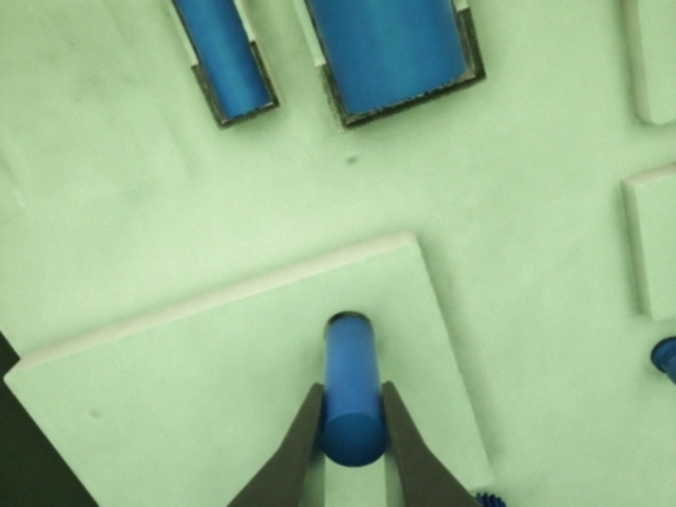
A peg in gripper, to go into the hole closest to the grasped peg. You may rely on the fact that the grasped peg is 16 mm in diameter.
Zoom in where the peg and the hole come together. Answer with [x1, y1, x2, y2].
[250, 280, 450, 480]
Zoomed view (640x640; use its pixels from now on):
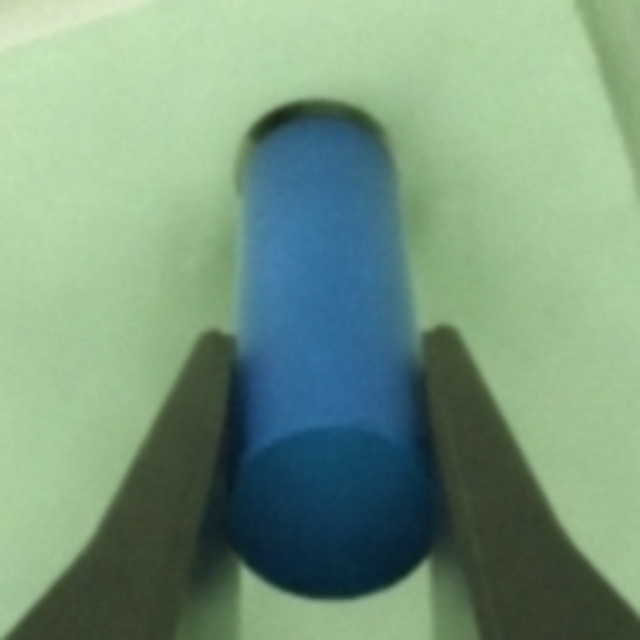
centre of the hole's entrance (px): (317, 172)
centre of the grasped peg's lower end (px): (320, 185)
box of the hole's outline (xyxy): [235, 101, 398, 241]
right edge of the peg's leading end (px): (399, 184)
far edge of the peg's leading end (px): (321, 254)
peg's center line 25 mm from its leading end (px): (325, 321)
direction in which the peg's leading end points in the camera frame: [0.01, -0.31, 0.95]
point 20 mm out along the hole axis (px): (318, 291)
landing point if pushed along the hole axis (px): (320, 174)

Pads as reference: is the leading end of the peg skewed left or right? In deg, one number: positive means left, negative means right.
1

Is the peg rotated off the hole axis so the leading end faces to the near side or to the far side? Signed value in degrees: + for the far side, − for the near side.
5

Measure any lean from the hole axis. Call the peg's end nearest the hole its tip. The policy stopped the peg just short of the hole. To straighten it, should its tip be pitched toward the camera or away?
Its tip should be pitched toward the camera.
